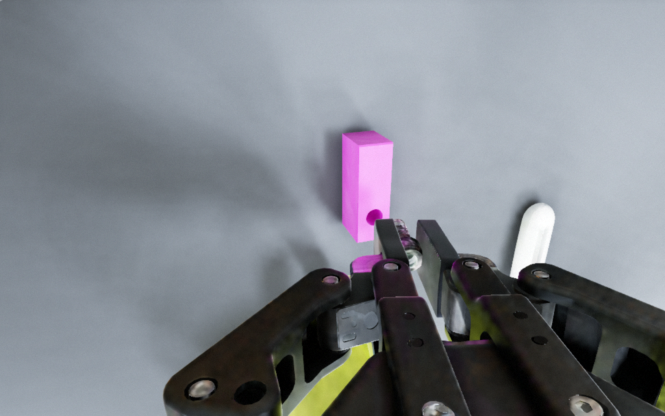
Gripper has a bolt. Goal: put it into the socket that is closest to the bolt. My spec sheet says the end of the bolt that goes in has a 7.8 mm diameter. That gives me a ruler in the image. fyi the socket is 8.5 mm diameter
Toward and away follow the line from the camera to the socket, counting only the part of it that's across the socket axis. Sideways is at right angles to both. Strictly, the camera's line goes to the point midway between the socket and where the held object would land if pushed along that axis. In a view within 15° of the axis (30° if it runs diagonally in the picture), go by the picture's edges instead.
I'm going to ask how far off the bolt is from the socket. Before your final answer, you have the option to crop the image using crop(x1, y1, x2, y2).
crop(330, 170, 430, 270)
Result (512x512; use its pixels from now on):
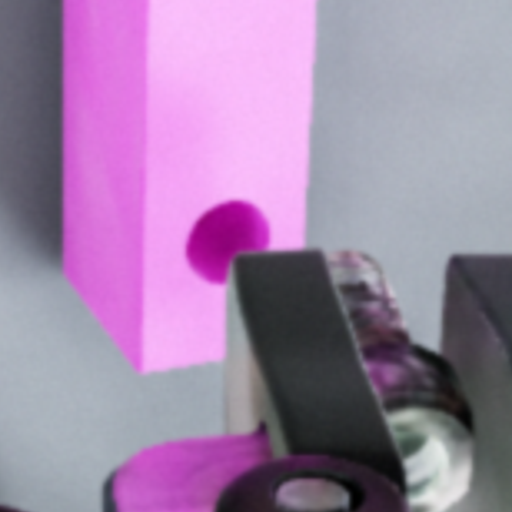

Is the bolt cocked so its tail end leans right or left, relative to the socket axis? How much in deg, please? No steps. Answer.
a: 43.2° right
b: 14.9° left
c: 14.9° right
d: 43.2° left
b

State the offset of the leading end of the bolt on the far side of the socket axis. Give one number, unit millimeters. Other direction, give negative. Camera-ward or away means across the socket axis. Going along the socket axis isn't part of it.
-1.3
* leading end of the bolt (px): (341,288)
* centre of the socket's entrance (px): (228,242)
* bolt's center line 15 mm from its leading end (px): (378,394)
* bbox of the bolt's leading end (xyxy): [295, 250, 387, 327]
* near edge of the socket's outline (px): (201,215)
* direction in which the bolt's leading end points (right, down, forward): [-0.06, -0.52, 0.85]
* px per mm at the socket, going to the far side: 8.8
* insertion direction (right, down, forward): [-0.30, -0.40, 0.87]
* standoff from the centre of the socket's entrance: 18.5 mm
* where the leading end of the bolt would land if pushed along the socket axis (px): (254,202)
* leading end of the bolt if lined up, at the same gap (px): (312,332)
